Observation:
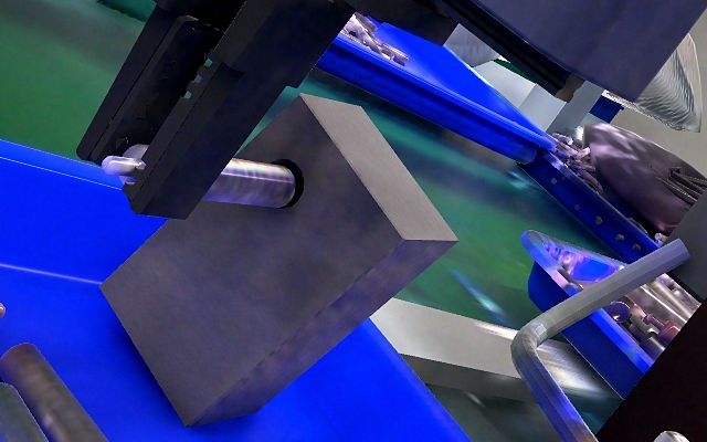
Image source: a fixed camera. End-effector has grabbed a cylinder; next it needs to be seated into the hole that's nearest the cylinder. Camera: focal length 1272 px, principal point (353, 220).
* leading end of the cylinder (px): (279, 186)
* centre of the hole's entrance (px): (282, 183)
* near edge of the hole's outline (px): (304, 185)
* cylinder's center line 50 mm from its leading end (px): (152, 170)
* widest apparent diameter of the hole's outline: 51 px
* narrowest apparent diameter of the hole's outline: 43 px
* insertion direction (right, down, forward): [0.45, 0.02, 0.89]
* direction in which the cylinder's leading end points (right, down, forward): [0.50, 0.05, 0.86]
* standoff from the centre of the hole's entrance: 2 mm

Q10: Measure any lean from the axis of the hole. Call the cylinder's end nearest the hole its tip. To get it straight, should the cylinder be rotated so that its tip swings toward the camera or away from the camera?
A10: Away from the camera

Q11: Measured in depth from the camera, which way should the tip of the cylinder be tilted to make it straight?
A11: Away from the camera

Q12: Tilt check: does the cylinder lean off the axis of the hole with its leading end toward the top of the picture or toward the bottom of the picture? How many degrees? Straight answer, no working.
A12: down, 1°

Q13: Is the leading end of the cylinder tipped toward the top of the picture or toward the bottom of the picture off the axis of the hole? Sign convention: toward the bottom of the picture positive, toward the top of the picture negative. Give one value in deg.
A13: 1
